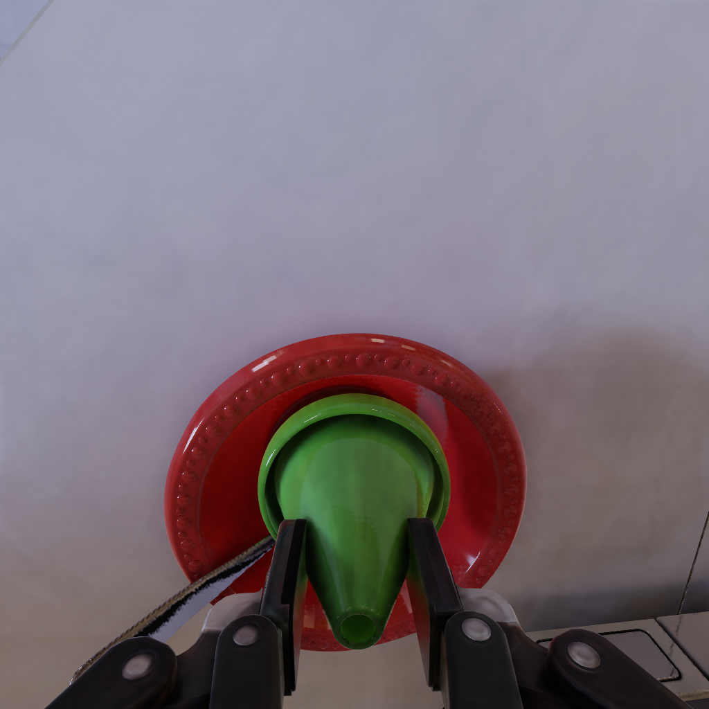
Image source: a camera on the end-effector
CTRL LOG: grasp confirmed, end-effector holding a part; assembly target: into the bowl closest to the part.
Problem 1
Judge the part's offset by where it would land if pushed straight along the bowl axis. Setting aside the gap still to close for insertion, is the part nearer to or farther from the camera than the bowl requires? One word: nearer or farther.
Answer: nearer
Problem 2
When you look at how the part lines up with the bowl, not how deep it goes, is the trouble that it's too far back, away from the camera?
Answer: No
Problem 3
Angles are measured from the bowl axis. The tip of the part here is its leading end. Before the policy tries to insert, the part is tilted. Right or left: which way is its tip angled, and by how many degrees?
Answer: Right, 5 degrees
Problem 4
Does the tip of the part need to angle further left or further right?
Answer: Further left
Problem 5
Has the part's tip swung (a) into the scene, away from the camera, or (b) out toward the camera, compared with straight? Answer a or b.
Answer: a
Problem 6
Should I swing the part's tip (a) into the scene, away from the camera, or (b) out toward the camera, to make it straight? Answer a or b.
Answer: b
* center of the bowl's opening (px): (354, 518)
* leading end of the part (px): (354, 479)
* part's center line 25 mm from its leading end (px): (355, 518)
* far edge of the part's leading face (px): (368, 558)
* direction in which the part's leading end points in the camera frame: [-0.02, -0.23, 0.97]
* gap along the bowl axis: 6.0 mm
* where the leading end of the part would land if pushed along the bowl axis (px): (352, 471)
